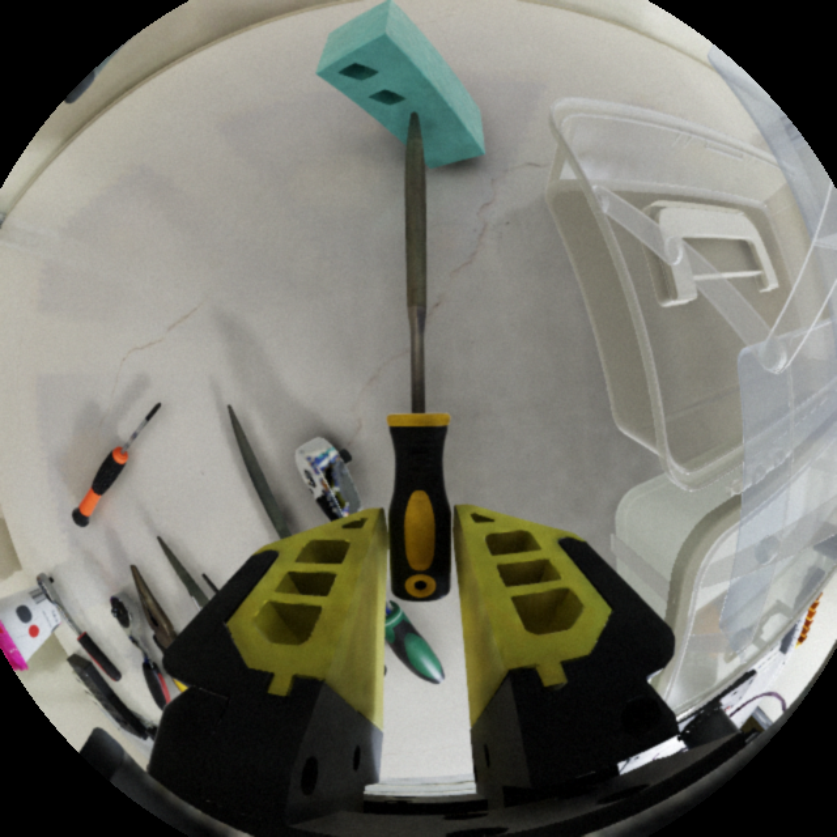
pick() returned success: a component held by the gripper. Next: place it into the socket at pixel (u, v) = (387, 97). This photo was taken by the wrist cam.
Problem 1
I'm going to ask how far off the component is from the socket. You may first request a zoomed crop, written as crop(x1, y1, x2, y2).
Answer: crop(340, 40, 490, 190)
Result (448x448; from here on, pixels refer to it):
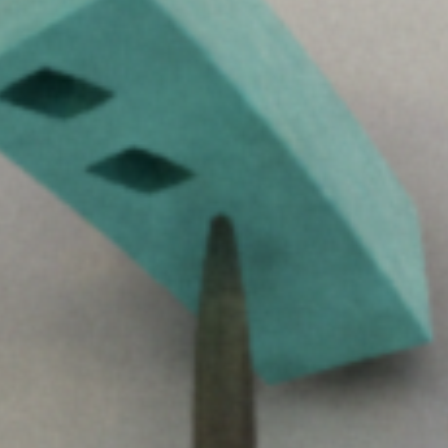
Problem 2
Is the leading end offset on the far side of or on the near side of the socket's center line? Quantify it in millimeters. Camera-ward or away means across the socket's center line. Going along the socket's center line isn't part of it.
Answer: 6.2 mm to the far side
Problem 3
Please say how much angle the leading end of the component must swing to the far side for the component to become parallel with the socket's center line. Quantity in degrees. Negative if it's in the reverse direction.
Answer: -4
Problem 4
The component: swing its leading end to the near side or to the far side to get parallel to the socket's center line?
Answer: near side
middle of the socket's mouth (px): (141, 171)
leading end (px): (221, 217)
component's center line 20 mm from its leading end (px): (222, 311)
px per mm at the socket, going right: 8.0
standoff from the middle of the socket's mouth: 2.7 mm
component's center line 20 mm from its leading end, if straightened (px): (219, 319)
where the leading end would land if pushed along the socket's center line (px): (221, 204)
